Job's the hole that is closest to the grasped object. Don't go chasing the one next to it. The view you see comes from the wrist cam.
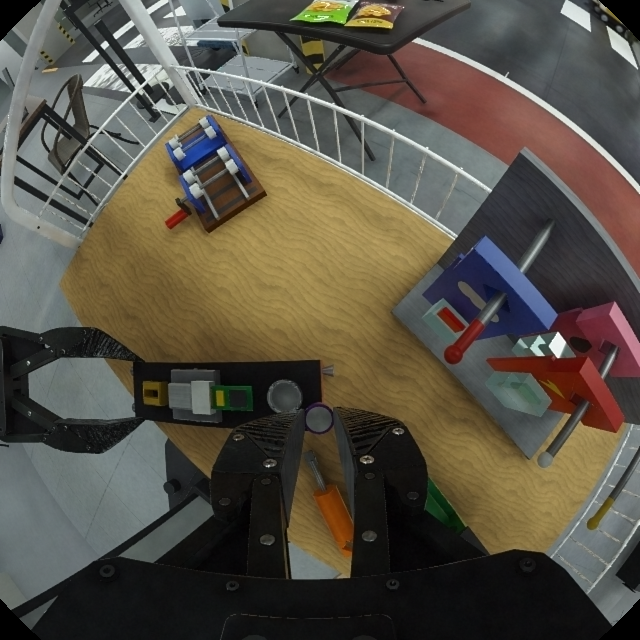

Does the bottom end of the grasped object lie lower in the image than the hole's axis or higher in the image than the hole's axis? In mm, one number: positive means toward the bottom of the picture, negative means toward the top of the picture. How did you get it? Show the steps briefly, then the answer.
Leading end at (319, 416), hole at (283, 397)
Gap along the axis ≈ 11.6 mm
Pushed straight in, it lands at (321, 413)
Its miss has a component of 15.0 px toward the bottom of the picture
Scale that way ≈ 1.52 px/mm
Offset = 15.0 / 1.52 = 9.9 mm
So: 9.9
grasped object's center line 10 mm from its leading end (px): (318, 419)
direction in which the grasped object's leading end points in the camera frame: [0.01, 0.19, 0.98]
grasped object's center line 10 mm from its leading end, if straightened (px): (316, 420)
